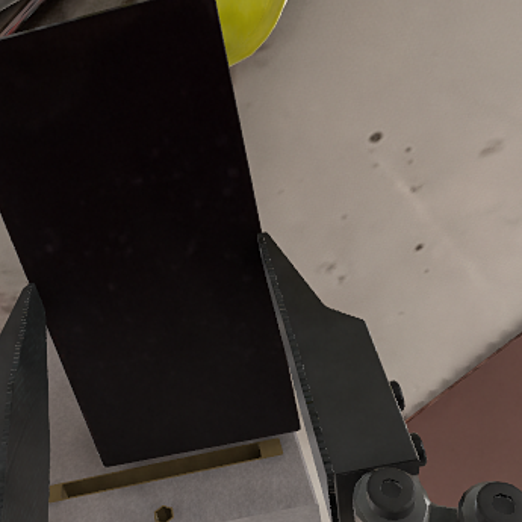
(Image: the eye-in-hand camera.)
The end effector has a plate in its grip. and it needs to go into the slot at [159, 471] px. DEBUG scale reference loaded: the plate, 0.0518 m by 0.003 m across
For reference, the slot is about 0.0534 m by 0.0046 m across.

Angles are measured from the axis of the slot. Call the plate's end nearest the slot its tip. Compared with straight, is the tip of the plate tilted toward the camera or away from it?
The tip is tilted 4° toward the camera.
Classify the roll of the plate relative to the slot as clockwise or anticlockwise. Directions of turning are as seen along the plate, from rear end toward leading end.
Clockwise
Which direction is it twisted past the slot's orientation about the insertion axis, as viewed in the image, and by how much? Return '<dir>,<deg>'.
clockwise,2
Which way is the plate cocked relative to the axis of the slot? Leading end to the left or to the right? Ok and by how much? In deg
0°
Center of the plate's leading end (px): (201, 446)
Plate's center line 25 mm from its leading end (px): (178, 373)
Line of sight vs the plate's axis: 44°
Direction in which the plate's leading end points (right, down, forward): [0.24, 0.84, 0.49]
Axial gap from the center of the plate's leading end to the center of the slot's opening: 4.8 mm
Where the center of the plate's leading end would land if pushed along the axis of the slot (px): (204, 458)
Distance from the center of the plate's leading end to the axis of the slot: 12.1 mm
